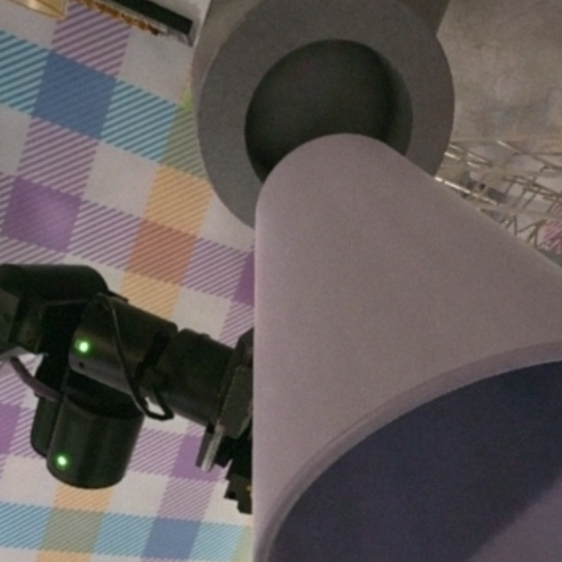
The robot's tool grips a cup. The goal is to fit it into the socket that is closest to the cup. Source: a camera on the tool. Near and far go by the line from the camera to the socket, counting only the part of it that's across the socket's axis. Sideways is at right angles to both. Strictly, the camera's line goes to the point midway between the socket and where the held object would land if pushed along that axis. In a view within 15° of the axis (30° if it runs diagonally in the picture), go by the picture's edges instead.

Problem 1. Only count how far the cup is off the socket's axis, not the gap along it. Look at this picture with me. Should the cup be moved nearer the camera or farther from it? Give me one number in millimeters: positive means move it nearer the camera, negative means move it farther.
+13.2 mm
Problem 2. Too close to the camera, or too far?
Too far.
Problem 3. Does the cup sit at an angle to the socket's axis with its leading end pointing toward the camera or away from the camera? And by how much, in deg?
Away, 2.0 deg
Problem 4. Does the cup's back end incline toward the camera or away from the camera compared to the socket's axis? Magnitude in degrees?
Toward, 2.0 deg
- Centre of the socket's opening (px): (331, 133)
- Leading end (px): (337, 214)
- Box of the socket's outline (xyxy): [244, 39, 412, 210]
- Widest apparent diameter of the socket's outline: 177 px
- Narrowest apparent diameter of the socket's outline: 163 px
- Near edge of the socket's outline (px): (287, 53)
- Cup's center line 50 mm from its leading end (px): (375, 289)
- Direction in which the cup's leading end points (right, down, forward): [-0.22, -0.59, 0.78]
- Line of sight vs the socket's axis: 24.2 deg
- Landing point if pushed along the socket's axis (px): (318, 176)
